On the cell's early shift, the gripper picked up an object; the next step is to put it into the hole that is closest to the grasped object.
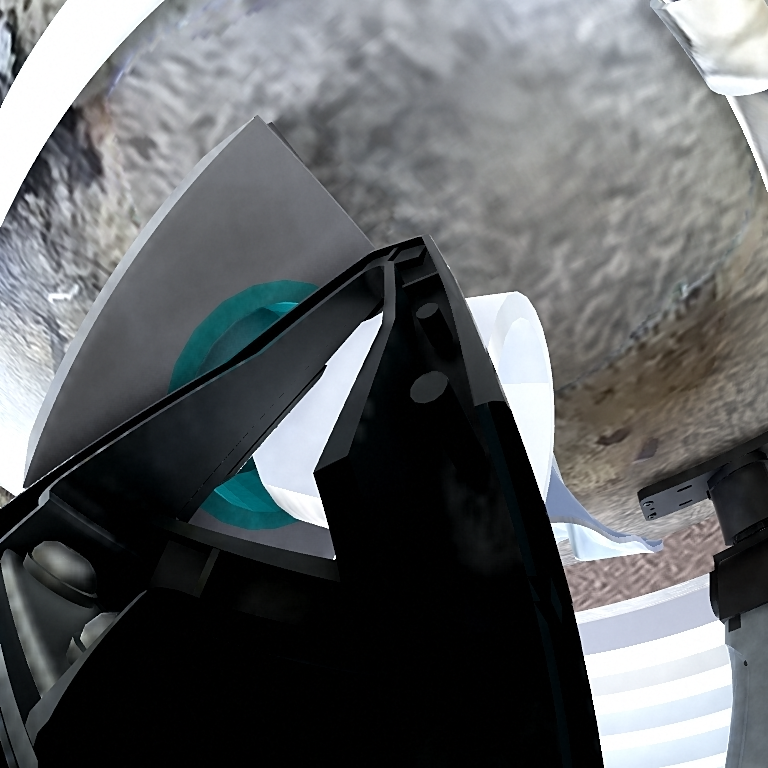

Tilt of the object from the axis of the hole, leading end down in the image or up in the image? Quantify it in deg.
12 degrees down
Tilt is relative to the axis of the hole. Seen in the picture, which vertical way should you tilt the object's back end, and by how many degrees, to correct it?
Down, 12°
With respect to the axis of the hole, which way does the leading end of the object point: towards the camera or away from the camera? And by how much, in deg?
2 degrees towards
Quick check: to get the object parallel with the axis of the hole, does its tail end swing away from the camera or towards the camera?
Towards
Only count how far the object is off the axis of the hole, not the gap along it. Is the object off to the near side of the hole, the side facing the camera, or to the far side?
far
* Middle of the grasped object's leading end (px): (333, 423)
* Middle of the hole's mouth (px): (289, 412)
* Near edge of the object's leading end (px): (253, 391)
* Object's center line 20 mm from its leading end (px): (412, 427)
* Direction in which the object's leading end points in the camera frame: [-0.81, 0.03, 0.59]
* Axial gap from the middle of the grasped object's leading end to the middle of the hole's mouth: 5.2 mm
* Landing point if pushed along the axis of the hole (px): (318, 418)
